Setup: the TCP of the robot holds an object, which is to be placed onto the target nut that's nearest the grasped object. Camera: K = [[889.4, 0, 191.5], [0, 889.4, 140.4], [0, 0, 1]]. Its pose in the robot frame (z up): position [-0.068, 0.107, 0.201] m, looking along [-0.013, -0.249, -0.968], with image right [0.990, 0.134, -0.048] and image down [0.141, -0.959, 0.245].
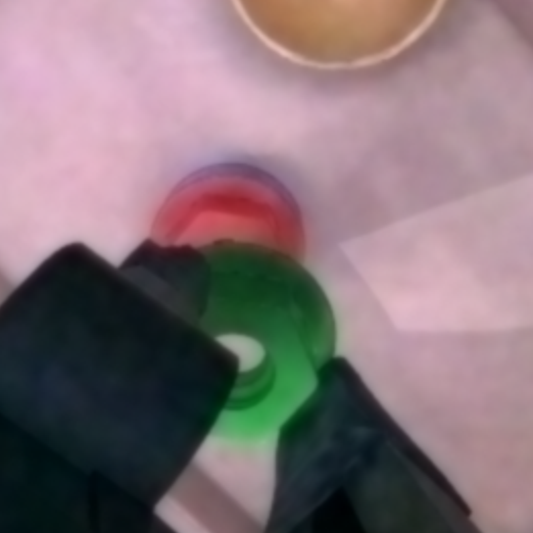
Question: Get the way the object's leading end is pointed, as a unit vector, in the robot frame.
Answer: [0.00, 0.01, -1.00]
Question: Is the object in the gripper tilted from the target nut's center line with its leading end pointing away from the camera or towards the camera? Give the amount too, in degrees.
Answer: 1° towards
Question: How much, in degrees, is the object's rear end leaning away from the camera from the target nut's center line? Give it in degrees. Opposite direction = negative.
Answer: 1
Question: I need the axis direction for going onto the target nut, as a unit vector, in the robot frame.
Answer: [0.00, 0.00, -1.00]
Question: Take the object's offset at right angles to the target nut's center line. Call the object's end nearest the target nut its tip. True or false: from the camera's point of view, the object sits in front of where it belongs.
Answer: True
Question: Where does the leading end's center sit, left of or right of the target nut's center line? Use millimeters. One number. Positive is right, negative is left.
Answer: 1.5
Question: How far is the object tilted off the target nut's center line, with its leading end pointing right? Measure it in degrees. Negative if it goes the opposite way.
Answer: 0
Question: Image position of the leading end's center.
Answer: (233, 333)
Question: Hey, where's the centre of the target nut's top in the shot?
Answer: (226, 269)
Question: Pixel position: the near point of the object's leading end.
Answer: (235, 239)
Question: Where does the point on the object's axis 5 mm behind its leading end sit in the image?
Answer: (233, 347)
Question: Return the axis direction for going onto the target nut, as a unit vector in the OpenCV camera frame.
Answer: [0.05, -0.24, 0.97]
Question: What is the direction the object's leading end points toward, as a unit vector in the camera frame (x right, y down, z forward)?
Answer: [0.05, -0.26, 0.97]
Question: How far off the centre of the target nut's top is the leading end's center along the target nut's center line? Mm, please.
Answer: 32.3 mm
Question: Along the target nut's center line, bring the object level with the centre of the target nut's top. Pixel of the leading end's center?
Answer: (234, 262)
